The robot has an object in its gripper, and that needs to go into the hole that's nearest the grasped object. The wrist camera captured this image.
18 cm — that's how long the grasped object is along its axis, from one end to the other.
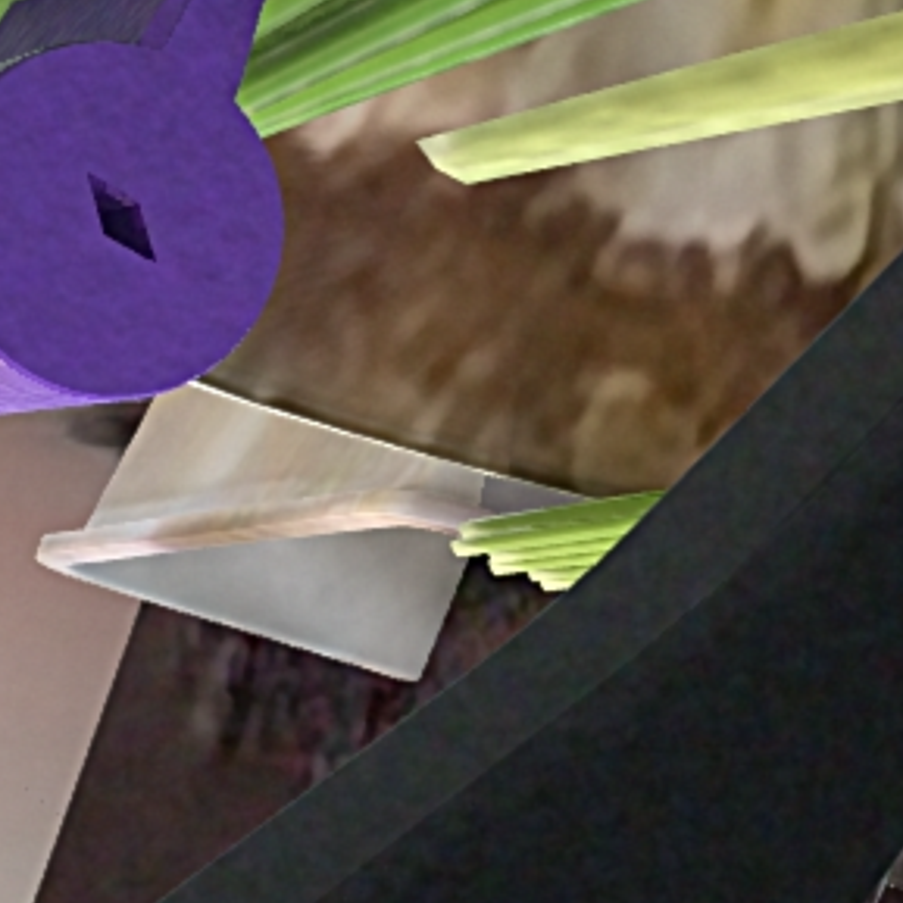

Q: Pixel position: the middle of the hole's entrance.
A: (121, 217)

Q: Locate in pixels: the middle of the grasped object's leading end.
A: (435, 163)

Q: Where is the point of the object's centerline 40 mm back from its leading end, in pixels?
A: (781, 100)

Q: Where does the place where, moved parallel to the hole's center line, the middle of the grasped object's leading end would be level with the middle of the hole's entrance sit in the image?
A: (164, 219)

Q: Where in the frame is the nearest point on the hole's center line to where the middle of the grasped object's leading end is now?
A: (390, 160)

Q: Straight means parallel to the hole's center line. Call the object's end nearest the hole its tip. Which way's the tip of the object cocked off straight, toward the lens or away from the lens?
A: Away

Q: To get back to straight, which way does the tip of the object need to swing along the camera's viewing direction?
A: Toward the camera

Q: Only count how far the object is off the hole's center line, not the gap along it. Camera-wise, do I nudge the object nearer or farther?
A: nearer

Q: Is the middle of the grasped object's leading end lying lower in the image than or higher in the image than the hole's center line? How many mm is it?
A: lower, 1 mm

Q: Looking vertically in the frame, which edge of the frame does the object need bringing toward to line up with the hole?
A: The top edge

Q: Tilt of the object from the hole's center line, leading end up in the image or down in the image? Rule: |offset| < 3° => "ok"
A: ok
